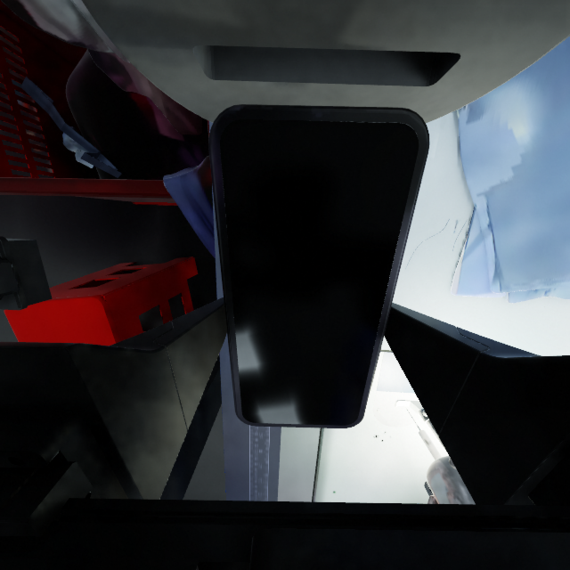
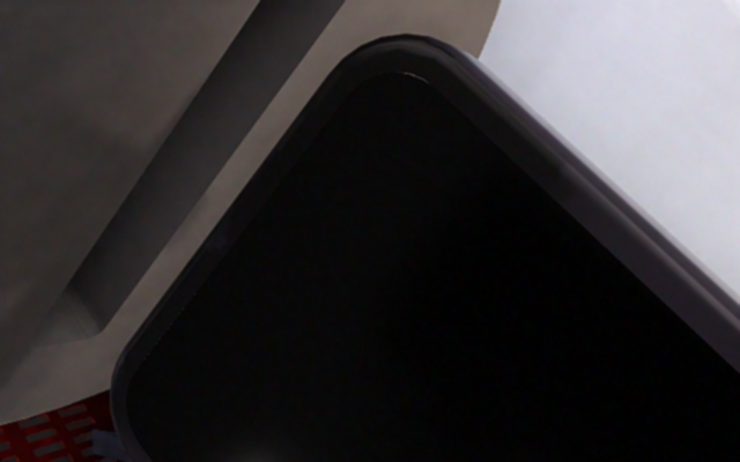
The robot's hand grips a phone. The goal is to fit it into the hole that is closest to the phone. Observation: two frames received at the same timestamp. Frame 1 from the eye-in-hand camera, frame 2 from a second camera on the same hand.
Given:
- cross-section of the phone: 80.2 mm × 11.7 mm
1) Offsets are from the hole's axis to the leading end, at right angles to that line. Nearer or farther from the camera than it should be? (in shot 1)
farther
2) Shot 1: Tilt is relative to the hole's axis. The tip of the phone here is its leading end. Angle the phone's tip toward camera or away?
away
